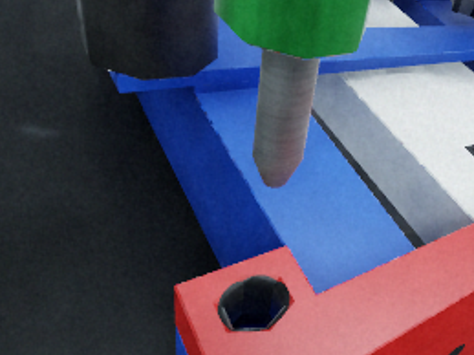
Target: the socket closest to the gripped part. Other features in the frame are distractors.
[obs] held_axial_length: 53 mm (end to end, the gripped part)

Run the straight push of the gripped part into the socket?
Not yet. Shift the gripped part 0.6 mm left and 5.7 mm toward the camera. Then slide it straight in.
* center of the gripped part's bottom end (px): [274, 181]
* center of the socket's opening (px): [255, 301]
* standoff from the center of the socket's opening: 19.5 mm
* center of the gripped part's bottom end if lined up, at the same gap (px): [265, 212]
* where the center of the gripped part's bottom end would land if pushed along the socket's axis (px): [263, 269]
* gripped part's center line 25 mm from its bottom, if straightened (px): [295, 18]
